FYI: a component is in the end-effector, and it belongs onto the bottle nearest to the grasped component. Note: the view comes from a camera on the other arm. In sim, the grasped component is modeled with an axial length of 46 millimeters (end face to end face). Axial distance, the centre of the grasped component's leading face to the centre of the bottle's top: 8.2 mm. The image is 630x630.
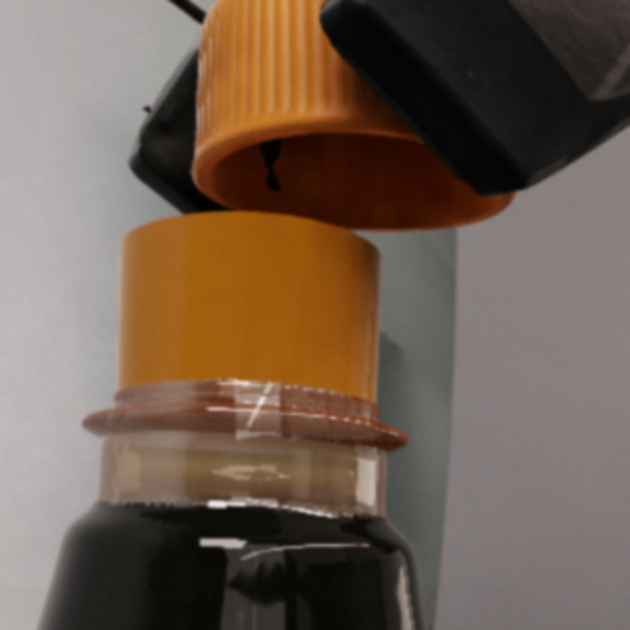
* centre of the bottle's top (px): (250,252)
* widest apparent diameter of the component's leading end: 326 px
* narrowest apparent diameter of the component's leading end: 105 px
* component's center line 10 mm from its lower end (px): (353,106)
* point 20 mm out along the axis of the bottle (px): (254,87)
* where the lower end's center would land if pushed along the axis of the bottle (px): (353,258)
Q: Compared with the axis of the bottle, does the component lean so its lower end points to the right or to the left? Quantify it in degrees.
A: right, 1°
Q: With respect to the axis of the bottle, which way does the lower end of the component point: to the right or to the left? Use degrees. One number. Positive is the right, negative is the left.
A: 1
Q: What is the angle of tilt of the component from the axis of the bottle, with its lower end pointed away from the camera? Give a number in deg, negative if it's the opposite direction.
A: 1
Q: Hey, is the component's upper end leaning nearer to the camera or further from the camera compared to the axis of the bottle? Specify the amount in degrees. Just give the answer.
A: nearer, 1°
